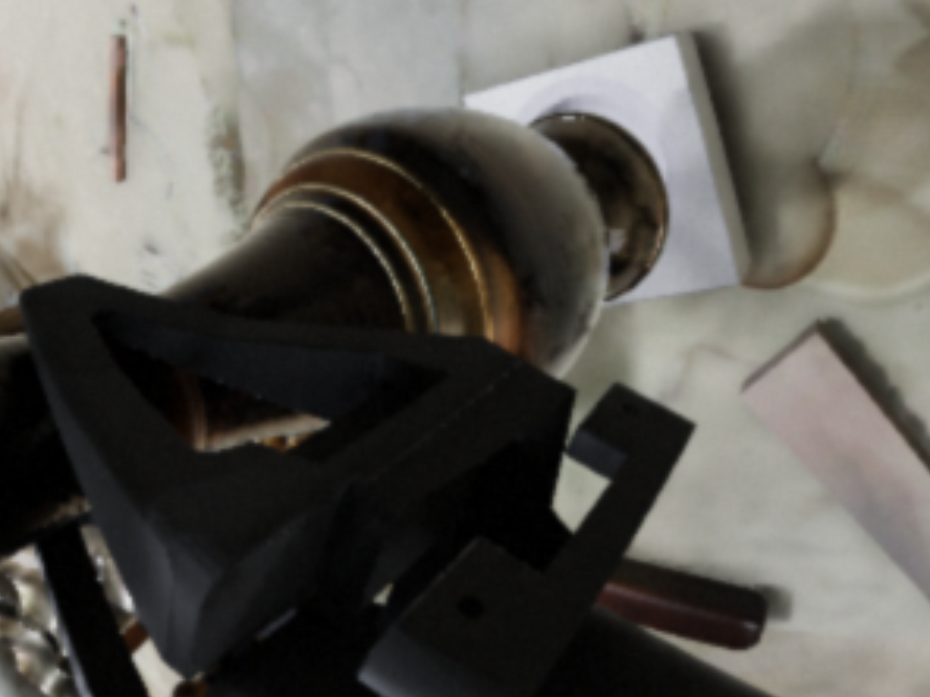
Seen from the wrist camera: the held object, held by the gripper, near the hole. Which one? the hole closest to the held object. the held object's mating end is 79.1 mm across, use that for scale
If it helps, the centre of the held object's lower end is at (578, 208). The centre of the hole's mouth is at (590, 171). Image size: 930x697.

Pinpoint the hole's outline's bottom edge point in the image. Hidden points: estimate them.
(587, 244)
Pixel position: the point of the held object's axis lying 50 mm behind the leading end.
(520, 233)
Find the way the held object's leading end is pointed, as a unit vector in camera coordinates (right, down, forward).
[0.54, -0.12, 0.83]
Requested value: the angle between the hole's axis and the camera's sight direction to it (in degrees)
24 degrees
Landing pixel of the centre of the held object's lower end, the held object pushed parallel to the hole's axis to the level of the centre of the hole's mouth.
(641, 155)
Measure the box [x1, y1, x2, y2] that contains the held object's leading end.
[494, 111, 670, 301]
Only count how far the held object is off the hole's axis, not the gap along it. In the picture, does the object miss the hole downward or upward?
It misses upward in the picture.
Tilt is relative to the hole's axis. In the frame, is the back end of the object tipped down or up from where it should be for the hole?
up
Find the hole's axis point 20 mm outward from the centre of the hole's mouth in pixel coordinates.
(578, 180)
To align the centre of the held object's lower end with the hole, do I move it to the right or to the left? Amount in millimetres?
Left, 27 mm
